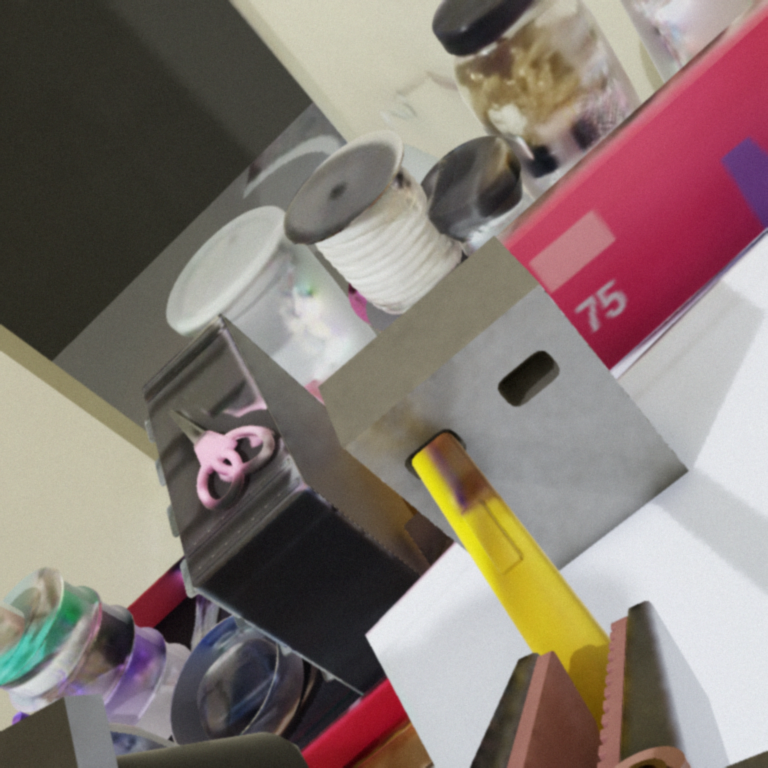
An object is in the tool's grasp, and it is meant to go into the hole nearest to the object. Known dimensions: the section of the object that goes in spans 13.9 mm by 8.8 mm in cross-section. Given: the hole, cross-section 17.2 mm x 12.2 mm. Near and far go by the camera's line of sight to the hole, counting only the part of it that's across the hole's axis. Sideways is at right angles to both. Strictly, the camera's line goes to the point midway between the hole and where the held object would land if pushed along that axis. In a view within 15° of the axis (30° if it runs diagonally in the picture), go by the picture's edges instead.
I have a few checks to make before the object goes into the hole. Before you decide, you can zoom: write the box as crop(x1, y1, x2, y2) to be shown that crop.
crop(350, 320, 610, 580)
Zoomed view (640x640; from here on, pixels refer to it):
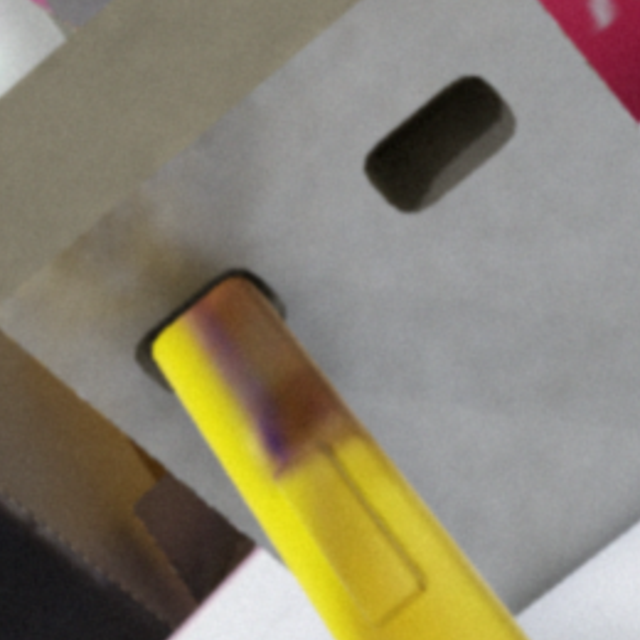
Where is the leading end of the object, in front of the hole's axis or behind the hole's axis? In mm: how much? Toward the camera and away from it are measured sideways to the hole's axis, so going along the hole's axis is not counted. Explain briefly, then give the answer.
Leading end at (207, 324), hole at (211, 333)
Gap along the axis ≈ 2.6 mm
Pushed straight in, it lands at (200, 311)
Its miss has a component of 25.0 px toward the viewer
Scale that way ≈ 6.65 px/mm
Offset = 25.0 / 6.65 = 3.8 mm
Answer: 3.8 mm in front
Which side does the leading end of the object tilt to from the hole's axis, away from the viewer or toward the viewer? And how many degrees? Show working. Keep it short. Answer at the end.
Leading end at (207, 324)
50 mm back along its center line: (384, 575)
If it were straight, that would be at (375, 637)
The difference has a component of 46.2 px toward the viewer
At about 7.17 px/mm, that's 46.2 / 7.17 = 6.4 mm
Its rear end leans asin(6.4 / 50) = 7° that way, so its leading end points away from the viewer
Answer: 7° away
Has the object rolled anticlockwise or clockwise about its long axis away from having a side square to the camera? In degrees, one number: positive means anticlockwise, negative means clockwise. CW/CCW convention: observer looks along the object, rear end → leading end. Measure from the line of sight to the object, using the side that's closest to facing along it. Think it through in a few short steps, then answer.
Across its leading end, its midline runs from (163, 361) to (251, 287)
Square to the camera, that would run from (160, 357) to (254, 291)
So it's rolled about 6° anticlockwise
Answer: +6
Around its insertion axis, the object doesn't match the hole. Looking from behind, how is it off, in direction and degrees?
Clockwise by 3°
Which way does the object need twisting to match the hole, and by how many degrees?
Counterclockwise, 3°
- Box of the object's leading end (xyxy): [153, 274, 260, 373]
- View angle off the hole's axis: 42°
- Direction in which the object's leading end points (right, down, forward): [-0.28, -0.39, 0.88]
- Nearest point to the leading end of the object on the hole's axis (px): (218, 347)
